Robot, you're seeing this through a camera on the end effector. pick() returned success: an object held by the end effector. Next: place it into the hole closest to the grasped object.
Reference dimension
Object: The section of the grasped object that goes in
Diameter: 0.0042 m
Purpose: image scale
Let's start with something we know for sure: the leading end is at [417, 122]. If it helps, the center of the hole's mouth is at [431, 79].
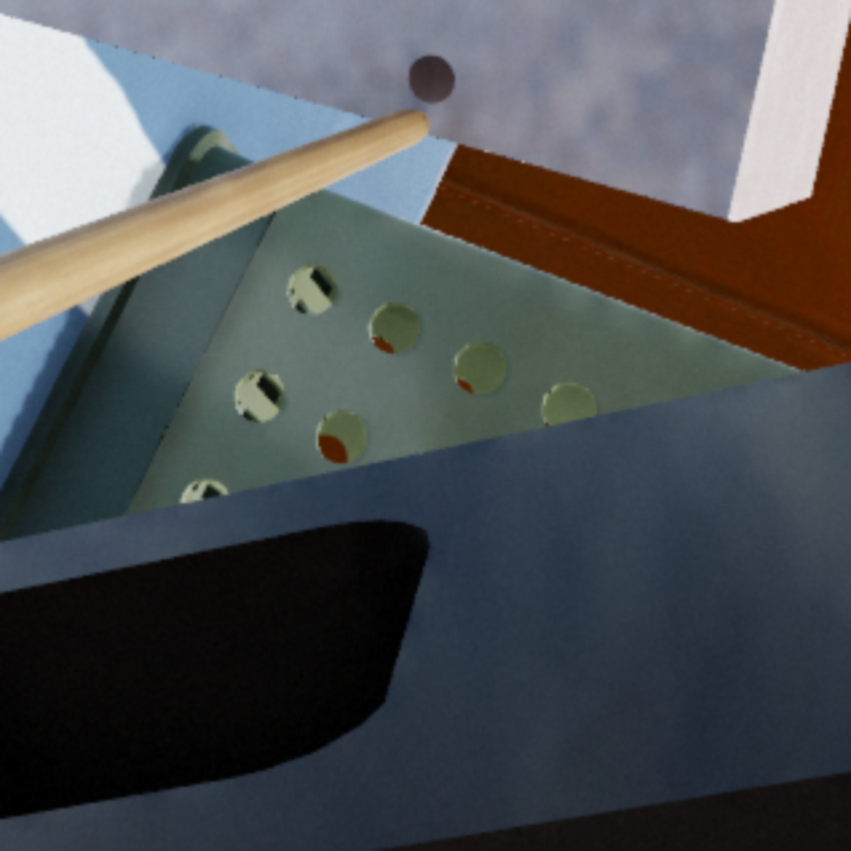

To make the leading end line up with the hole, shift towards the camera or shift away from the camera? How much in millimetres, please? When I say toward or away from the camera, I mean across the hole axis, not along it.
2 mm towards
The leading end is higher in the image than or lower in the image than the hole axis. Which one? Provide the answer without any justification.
Lower
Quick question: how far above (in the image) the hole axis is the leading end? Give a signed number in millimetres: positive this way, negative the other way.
-4
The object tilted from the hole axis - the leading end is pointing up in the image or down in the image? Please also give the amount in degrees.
4.8° up
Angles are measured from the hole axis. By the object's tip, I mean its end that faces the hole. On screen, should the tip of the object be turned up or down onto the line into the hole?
down
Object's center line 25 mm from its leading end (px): [338, 155]
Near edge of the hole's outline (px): [454, 76]
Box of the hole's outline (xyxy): [408, 55, 454, 103]
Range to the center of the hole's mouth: 30.6 cm
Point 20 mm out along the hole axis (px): [367, 85]
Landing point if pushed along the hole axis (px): [421, 122]
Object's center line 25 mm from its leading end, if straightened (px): [335, 134]
